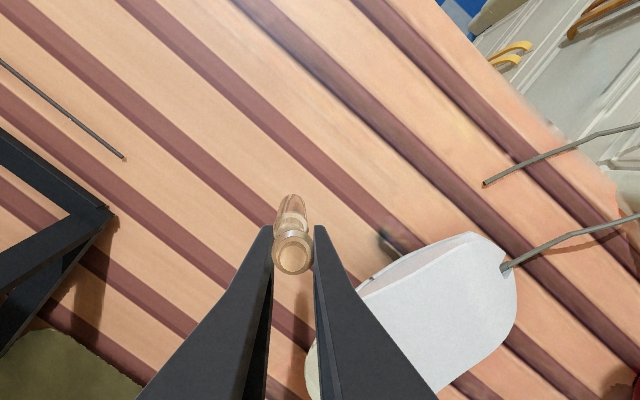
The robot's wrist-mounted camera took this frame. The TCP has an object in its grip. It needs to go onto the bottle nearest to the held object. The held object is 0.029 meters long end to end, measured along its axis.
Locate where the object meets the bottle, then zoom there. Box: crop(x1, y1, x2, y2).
crop(240, 210, 350, 320)
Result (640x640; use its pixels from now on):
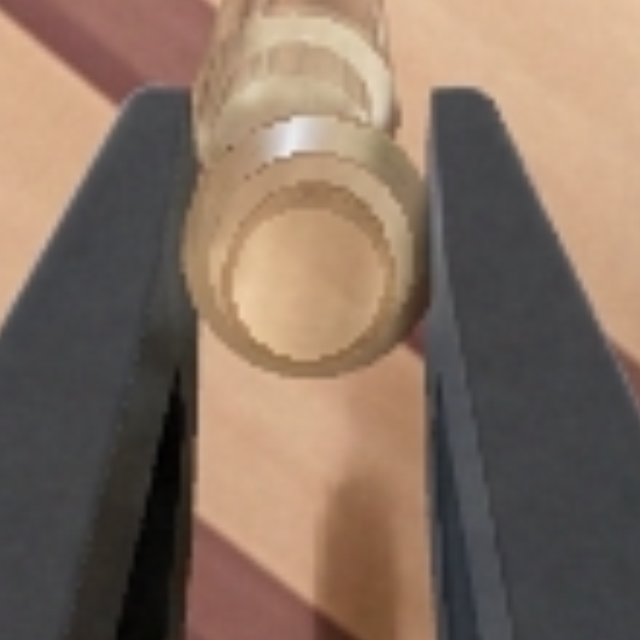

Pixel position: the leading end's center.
(316, 226)

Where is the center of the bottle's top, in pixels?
(292, 159)

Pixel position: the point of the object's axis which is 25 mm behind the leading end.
(308, 273)

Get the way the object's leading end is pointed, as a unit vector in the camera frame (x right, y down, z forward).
[-0.06, 0.06, 1.00]

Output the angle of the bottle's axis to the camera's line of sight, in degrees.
14.6 deg

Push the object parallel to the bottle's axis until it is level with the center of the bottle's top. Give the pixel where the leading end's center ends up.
(317, 216)

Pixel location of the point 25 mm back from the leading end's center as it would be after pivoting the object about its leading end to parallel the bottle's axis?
(308, 377)

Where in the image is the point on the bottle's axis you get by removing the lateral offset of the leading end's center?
(291, 167)

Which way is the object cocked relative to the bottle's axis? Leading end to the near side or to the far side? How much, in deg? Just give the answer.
Far side, 11.3 deg

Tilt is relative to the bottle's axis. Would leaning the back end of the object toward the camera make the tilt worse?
Yes

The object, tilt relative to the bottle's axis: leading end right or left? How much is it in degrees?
Right, 0.9 deg

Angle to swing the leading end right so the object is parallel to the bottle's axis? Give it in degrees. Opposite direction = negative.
-0.9

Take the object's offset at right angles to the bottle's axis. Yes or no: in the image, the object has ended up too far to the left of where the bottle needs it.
No

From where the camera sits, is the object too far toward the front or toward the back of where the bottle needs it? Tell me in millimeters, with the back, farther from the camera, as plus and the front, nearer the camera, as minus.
+3.5 mm

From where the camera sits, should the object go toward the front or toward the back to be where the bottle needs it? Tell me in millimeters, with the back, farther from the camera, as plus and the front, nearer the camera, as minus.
-3.5 mm
